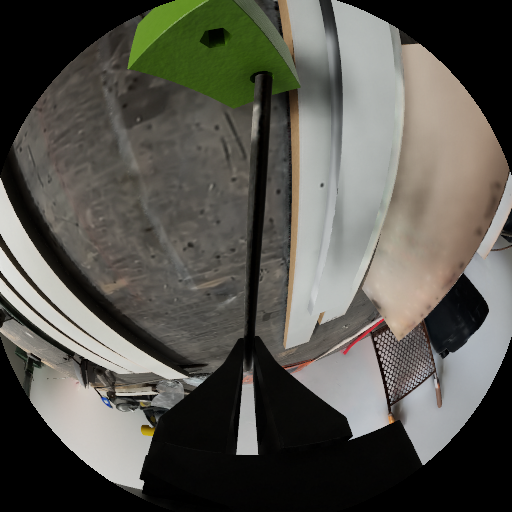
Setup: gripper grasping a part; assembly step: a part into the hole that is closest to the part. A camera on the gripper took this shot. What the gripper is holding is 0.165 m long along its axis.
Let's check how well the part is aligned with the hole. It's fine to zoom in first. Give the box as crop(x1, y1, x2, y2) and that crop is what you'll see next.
crop(220, 40, 320, 140)
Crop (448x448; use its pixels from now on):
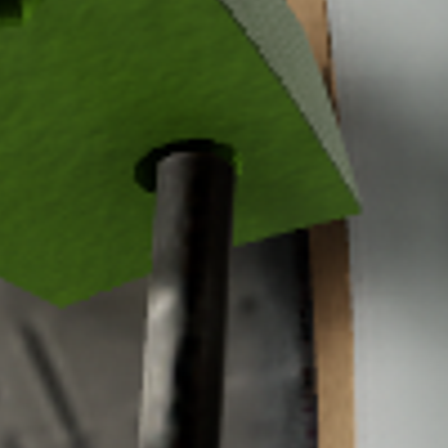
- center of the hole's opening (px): (188, 169)
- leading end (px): (196, 170)
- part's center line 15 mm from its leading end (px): (188, 305)
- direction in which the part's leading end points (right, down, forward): [0.06, -0.92, -0.40]
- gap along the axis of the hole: 3.5 mm
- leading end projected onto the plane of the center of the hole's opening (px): (190, 144)
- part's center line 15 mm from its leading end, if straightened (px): (224, 297)
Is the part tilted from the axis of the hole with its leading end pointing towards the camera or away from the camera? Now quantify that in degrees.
5 degrees towards
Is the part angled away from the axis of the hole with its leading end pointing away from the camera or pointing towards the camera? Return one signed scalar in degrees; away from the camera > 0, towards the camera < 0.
-5
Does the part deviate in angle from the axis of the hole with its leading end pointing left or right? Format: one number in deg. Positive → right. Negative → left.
12
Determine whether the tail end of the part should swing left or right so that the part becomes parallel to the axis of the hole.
right
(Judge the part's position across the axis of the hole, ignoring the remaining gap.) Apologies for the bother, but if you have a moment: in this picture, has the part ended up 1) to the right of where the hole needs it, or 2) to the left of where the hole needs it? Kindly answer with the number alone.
1
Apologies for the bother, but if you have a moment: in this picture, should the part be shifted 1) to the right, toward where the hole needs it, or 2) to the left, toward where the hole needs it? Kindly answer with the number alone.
2
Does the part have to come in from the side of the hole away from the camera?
No
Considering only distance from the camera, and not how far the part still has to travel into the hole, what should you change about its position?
Move it farther from the camera
